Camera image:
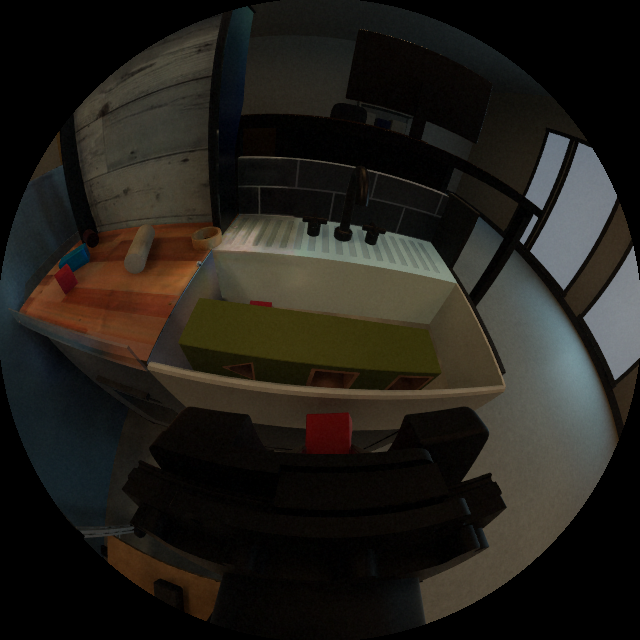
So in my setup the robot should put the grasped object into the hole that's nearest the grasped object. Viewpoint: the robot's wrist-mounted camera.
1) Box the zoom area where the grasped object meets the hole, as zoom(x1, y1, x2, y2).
zoom(260, 340, 390, 470)
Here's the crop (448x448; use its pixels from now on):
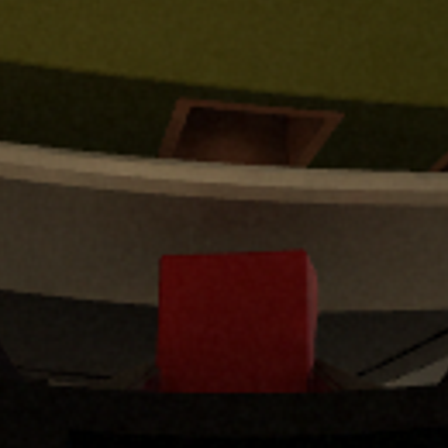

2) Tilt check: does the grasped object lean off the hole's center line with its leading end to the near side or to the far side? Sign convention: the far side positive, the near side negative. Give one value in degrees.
-4.5

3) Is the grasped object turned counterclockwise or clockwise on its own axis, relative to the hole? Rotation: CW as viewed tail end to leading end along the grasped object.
Counterclockwise

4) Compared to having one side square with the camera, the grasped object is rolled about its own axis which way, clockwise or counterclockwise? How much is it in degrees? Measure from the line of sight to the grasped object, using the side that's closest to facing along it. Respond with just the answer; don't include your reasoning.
9.4 deg counterclockwise

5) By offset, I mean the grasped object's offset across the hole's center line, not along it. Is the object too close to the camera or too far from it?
Too close

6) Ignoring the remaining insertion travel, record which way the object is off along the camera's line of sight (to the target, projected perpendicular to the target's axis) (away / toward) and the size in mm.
Toward, 7 mm

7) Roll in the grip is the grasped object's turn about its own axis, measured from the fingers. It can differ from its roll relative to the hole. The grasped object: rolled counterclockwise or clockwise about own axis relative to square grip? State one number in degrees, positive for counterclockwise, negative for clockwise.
9.7
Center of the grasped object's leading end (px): [243, 265]
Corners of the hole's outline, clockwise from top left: [190, 106], [327, 118], [289, 171], [170, 161]
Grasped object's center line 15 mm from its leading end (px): [243, 334]
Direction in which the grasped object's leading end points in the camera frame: [0.02, -0.80, 0.60]
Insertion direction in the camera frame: [0.02, -0.75, 0.66]
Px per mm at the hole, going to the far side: 1.8
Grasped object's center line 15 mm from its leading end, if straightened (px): [243, 333]
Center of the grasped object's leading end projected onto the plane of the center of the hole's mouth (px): [242, 129]
